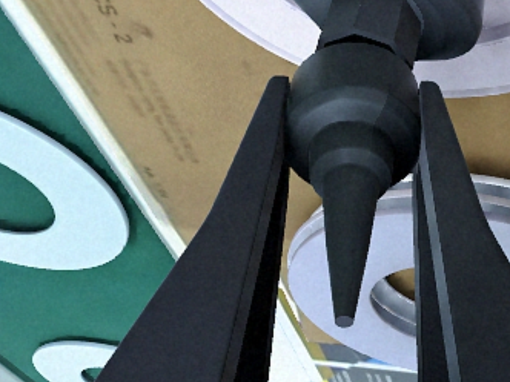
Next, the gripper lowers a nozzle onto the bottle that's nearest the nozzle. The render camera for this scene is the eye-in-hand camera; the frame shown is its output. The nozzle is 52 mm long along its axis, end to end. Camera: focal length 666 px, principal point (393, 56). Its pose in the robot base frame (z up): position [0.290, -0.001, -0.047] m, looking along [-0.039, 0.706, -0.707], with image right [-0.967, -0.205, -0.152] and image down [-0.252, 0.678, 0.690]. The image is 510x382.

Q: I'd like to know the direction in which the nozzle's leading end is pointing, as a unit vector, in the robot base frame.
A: [0.12, 0.24, -0.96]

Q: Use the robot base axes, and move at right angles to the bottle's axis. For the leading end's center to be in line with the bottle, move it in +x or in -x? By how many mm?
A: 0.2 mm +x

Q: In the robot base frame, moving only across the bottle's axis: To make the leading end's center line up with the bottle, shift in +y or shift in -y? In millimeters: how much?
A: 4.4 mm -y

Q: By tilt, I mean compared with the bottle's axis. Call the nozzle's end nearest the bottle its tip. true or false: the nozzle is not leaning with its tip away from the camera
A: false

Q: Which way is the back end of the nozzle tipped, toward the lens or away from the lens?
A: Toward the lens

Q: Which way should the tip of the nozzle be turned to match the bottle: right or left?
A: Right

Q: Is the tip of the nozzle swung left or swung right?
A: It's swung left.

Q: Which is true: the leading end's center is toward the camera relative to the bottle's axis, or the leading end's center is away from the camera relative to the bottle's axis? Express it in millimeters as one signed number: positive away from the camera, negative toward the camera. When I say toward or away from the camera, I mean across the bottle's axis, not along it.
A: 4.4

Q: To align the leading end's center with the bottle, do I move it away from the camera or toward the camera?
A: Toward

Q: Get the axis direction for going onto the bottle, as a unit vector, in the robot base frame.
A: [0.00, 0.00, -1.00]
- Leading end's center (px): (354, 96)
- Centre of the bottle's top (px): (361, 67)
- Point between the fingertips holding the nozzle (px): (354, 92)
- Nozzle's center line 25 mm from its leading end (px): (350, 183)
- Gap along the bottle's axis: 4.2 mm
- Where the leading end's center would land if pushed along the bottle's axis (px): (358, 81)
